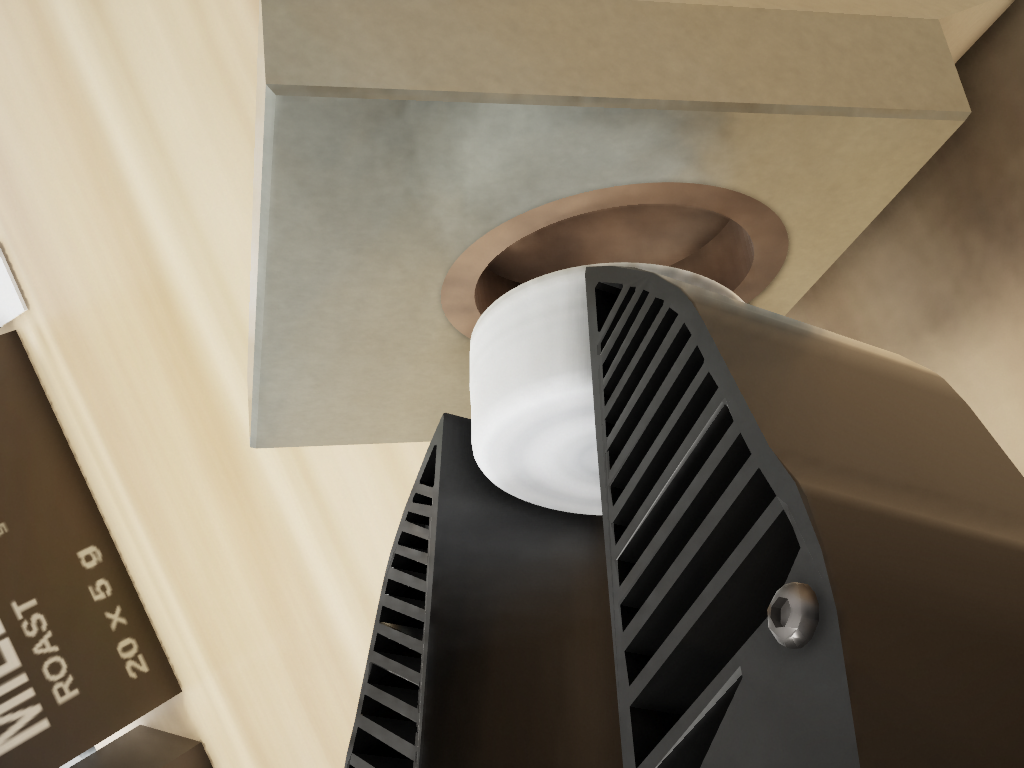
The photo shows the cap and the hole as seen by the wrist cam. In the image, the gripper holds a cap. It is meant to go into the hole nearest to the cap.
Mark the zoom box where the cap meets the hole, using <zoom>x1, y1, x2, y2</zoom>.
<zoom>380, 0, 950, 570</zoom>
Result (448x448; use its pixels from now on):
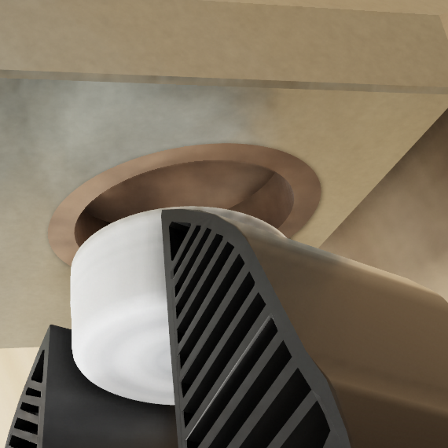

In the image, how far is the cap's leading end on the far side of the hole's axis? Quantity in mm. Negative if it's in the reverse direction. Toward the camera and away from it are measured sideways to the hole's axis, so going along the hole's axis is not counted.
-2.4

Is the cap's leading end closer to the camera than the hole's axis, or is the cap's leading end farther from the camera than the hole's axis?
Closer

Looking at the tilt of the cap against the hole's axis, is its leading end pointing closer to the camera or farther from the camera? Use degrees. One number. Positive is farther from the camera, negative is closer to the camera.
+9

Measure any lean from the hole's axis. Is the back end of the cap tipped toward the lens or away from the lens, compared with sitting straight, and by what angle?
Toward the lens, 9°

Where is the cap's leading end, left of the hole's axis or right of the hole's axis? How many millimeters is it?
1.4 mm left

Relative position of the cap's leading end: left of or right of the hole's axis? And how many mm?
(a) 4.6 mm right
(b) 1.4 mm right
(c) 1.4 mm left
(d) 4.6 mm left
c

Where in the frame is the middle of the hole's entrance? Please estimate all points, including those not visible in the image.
(183, 221)

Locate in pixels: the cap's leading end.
(183, 273)

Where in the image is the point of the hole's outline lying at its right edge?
(294, 200)

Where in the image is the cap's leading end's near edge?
(172, 205)

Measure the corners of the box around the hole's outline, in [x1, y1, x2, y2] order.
[74, 160, 293, 270]

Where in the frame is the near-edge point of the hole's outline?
(173, 164)

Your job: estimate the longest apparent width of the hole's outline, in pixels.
223

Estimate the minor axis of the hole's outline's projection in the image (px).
103

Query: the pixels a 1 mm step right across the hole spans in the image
6.9

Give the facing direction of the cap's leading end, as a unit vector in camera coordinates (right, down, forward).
[0.01, -0.86, 0.52]

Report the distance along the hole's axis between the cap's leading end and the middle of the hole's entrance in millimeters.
9.2 mm

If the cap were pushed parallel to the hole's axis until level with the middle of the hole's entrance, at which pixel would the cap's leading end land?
(172, 215)
